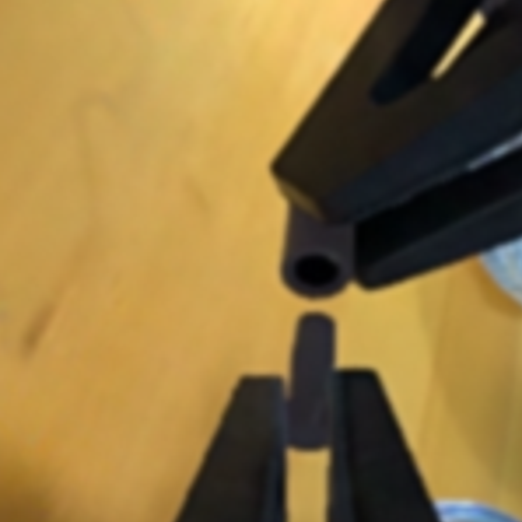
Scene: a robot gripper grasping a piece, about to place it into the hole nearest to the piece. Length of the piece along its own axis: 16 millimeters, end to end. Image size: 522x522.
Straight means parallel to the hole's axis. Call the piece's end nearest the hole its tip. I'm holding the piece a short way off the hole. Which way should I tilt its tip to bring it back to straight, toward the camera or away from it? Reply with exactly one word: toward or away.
away
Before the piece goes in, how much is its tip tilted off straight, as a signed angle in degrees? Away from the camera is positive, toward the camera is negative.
-9.5°
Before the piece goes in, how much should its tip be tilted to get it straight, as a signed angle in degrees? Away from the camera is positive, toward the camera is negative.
+9.5°
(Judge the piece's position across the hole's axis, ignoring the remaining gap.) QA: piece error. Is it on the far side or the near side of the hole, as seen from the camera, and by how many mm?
Far side, 4.3 mm
